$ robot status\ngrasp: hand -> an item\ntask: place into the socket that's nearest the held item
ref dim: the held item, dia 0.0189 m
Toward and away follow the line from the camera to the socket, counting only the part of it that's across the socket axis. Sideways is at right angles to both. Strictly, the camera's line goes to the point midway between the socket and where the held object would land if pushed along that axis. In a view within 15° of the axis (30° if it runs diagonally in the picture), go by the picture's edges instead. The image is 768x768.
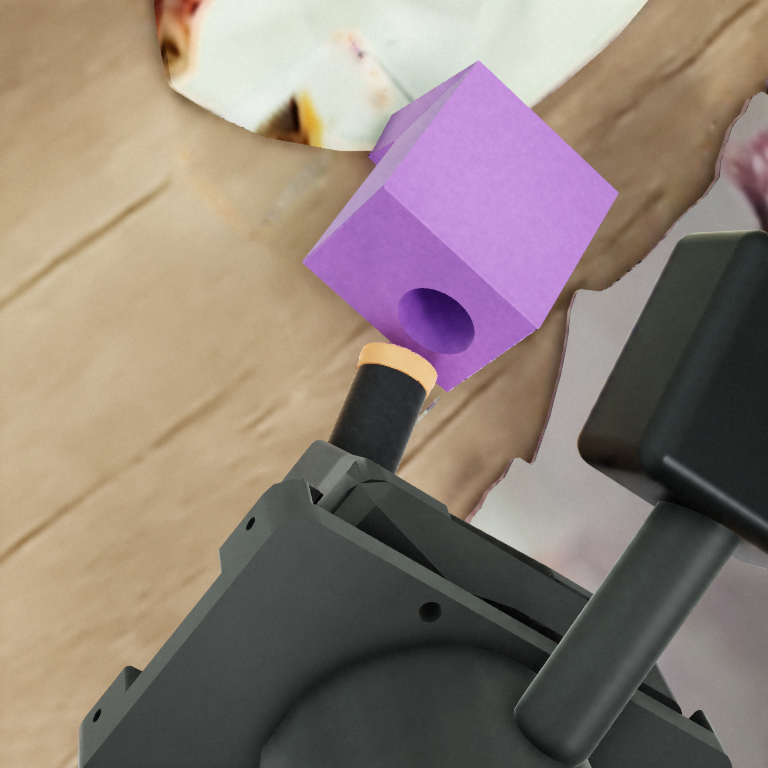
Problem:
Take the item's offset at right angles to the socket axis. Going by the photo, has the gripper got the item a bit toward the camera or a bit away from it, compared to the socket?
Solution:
A bit away from the camera, 12.4 mm.
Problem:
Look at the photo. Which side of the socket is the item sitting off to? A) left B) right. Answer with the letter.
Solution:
A
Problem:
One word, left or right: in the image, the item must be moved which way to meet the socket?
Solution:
right
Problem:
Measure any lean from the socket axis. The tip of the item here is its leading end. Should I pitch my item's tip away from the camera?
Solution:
Yes.
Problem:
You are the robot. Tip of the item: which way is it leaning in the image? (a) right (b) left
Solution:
b
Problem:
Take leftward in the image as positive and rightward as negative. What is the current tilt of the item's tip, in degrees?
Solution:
10°
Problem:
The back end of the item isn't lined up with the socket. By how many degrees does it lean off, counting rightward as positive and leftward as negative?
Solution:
+10°
